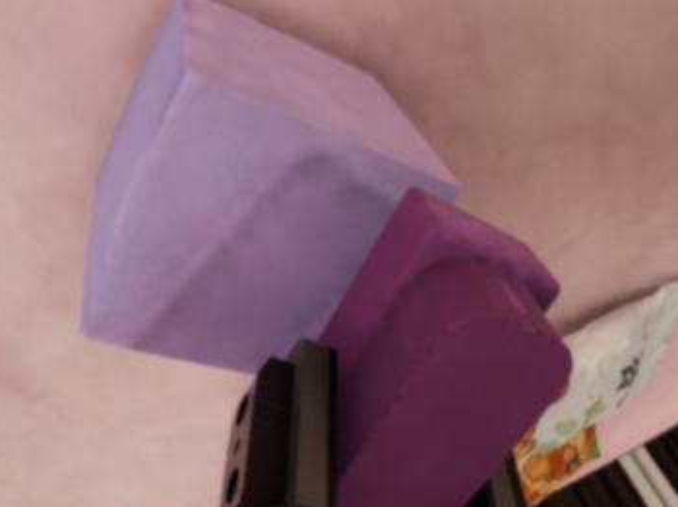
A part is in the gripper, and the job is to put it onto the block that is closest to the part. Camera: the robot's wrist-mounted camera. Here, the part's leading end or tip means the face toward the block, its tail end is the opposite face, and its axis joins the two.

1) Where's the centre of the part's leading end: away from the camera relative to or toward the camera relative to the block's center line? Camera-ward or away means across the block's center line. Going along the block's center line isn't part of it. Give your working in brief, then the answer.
Leading end at [395, 337], block at [265, 267]
Gap along the axis ≈ 19.9 mm
Pushed straight on, it lands at [367, 277]
Its miss has a component of 45.2 px away from the camera
Scale that way ≈ 3.2 px/mm
Offset = 45.2 / 3.2 = 14.1 mm
Answer: Away
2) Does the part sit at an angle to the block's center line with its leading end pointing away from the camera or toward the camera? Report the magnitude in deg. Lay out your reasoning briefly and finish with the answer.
If it were straight, the part would be seen about 52° from end-on
It's seen about 36° from end-on
Its tail end leans 52 - 36 = 16° toward the camera, so its leading end points away from the camera
Answer: Away, 16°
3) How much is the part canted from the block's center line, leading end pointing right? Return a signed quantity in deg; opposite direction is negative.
7
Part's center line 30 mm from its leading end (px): [425, 433]
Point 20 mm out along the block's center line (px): [283, 332]
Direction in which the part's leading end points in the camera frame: [-0.21, -0.43, 0.88]
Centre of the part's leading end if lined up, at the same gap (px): [283, 332]
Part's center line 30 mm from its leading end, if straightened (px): [451, 451]
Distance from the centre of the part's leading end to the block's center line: 25.4 mm
